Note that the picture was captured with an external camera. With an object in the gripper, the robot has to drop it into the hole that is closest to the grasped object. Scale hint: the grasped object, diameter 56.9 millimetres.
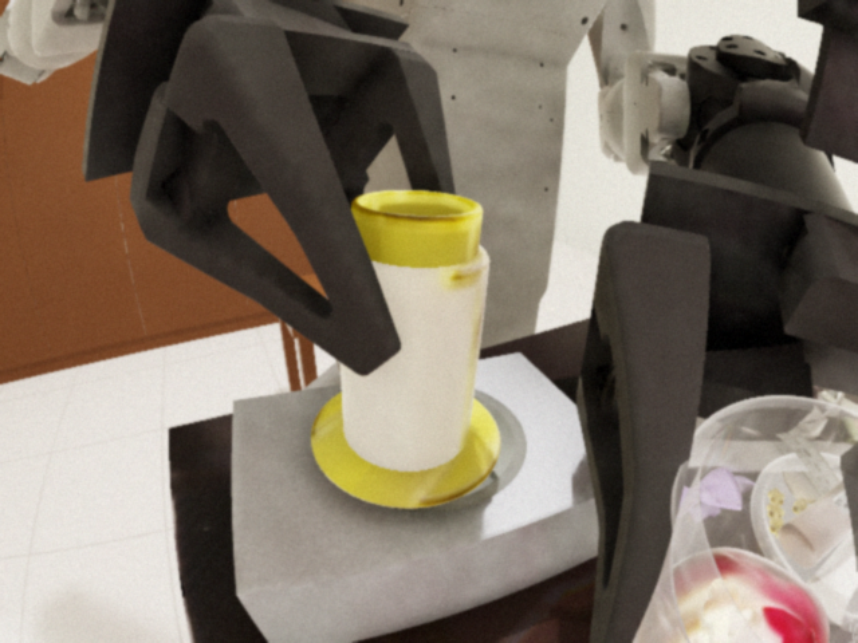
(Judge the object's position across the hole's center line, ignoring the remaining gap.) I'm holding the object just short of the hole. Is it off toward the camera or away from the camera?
It's off toward the camera.
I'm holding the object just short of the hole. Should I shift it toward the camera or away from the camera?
I should shift it away from the camera.
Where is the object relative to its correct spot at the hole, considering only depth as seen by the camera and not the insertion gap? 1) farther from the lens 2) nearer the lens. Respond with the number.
2
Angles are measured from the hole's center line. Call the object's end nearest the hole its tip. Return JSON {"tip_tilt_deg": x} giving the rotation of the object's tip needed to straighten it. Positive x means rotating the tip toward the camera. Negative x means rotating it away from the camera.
{"tip_tilt_deg": 2}
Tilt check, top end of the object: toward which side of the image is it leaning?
Right
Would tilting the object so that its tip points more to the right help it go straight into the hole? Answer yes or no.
yes
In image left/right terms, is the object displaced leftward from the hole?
Yes
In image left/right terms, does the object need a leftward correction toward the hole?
No
